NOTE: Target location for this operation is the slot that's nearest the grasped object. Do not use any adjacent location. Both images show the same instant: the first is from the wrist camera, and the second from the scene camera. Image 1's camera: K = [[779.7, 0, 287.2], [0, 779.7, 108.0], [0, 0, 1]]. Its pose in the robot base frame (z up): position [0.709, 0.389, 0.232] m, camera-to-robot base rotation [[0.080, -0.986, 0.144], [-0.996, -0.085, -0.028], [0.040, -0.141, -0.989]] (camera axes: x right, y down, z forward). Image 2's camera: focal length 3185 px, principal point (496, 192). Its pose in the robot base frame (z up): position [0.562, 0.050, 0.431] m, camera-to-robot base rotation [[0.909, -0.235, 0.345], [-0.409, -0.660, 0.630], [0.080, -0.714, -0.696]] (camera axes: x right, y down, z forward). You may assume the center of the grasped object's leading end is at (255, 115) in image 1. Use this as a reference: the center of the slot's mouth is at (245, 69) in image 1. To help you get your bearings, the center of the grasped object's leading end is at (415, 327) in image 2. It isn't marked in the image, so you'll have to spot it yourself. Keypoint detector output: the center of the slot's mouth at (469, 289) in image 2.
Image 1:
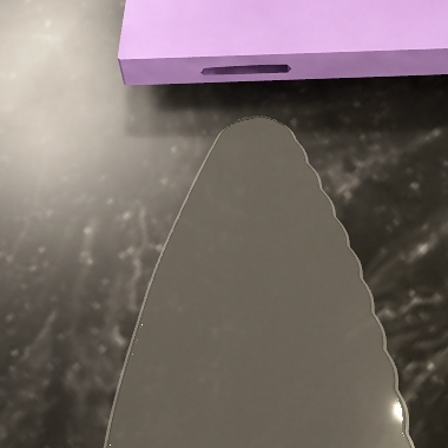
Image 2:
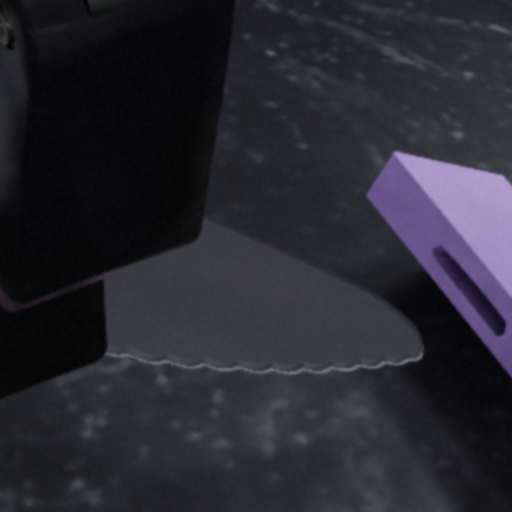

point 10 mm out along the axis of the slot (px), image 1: (246, 97)
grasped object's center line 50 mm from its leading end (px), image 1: (257, 282)
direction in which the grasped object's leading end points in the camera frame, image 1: [-0.04, -0.75, 0.66]
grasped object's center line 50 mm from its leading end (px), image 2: (203, 293)
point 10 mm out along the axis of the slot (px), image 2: (430, 282)
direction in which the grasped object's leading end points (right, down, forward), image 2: [0.68, 0.14, 0.72]
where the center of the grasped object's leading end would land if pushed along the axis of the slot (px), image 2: (449, 333)
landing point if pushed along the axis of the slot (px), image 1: (254, 91)
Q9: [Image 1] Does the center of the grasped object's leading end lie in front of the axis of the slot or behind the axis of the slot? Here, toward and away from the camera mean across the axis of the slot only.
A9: behind
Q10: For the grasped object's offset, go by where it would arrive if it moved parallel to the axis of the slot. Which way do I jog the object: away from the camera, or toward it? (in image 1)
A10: toward
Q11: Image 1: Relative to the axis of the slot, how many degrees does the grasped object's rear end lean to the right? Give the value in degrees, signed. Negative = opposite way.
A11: 0
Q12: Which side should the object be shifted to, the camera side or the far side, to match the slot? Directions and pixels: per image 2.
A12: The camera side, 2.9 mm.
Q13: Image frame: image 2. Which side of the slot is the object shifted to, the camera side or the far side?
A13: The far side, 2.9 mm.
